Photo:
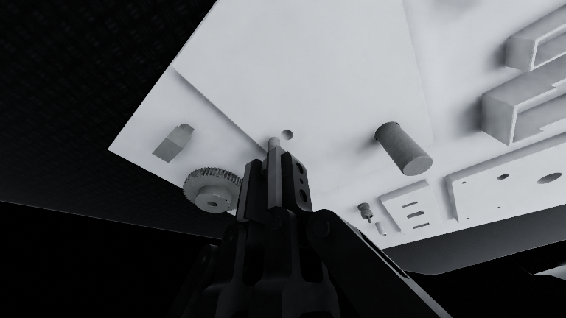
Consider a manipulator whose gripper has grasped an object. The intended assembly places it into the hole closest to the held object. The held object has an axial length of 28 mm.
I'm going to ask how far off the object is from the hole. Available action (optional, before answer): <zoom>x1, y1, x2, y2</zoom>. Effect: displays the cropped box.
<zoom>230, 80, 330, 180</zoom>
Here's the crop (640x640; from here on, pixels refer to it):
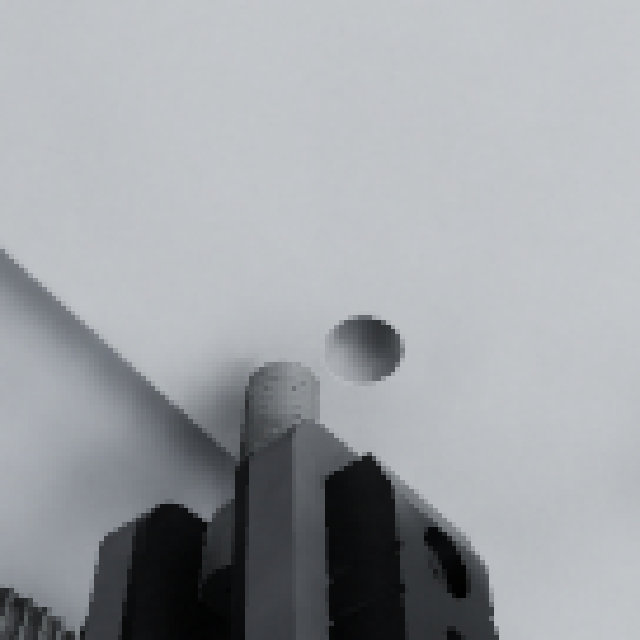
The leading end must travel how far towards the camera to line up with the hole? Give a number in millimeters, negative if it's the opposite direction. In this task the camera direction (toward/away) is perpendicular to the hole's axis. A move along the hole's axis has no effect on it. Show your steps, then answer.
Leading end at (283, 387), hole at (362, 352)
Gap along the axis ≈ 5.5 mm
Pushed straight in, it lands at (284, 359)
Its miss has a component of 6.9 px away from the camera
Scale that way ≈ 7.45 px/mm
Offset = 6.9 / 7.45 = 0.9 mm
Answer: 0.9
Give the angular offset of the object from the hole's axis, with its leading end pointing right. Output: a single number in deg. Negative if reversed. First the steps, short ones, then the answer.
Leading end at (283, 387)
10 mm back along its center line: (277, 455)
If it were straight, that would be at (280, 444)
The difference has a component of 3.7 px left
At about 9.74 px/mm, that's 3.7 / 9.74 = 0.4 mm
Its rear end leans asin(0.4 / 10) = 2° that way, so its leading end points right
Answer: 2
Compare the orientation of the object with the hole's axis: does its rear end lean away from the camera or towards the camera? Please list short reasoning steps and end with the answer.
Leading end at (283, 387)
10 mm back along its center line: (277, 455)
If it were straight, that would be at (280, 444)
The difference has a component of 12.4 px away from the camera
At about 7.61 px/mm, that's 12.4 / 7.61 = 1.6 mm
Its rear end leans asin(1.6 / 10) = 9° that way, so its leading end points towards the camera
Answer: Away
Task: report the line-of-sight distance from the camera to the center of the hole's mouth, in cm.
12.2 cm
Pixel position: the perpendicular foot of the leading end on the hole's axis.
(364, 380)
